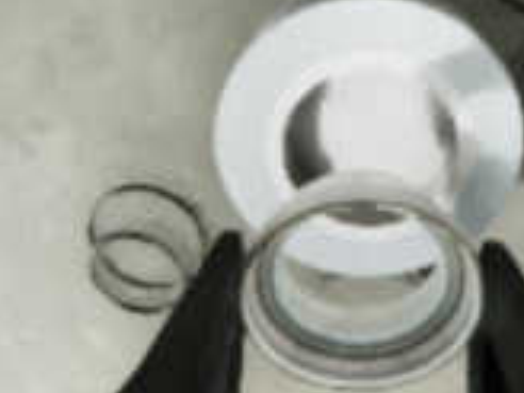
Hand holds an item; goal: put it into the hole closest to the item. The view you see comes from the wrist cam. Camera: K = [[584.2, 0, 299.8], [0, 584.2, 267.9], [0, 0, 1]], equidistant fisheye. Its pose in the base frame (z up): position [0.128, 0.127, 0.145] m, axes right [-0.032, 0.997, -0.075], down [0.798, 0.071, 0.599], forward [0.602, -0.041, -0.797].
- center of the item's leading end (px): (359, 248)
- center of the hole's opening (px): (370, 152)
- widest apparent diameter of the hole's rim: 177 px
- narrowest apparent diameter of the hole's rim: 158 px
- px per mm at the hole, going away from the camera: 3.9
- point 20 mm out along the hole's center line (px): (373, 195)
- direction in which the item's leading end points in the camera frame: [0.06, -0.61, 0.79]
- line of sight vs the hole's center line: 25°
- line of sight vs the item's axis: 36°
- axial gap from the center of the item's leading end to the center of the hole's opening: 31 mm
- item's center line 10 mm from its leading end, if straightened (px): (360, 280)
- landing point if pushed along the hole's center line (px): (358, 171)
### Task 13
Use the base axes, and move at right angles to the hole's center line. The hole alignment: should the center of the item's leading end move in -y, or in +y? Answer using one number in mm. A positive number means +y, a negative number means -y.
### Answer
2
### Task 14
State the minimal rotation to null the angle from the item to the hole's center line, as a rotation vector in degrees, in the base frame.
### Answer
[1, -1, 0]
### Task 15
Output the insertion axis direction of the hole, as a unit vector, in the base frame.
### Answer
[0.00, 0.00, -1.00]
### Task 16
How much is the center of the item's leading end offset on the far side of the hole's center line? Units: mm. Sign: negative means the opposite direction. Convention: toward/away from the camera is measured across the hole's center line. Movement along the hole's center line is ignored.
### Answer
5
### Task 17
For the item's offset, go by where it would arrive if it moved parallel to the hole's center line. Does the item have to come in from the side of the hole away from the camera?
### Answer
Yes
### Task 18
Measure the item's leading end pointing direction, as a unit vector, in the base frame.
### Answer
[-0.01, -0.01, -1.00]
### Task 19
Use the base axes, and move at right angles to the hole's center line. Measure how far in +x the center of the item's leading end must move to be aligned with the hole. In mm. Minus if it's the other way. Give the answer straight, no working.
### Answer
-5
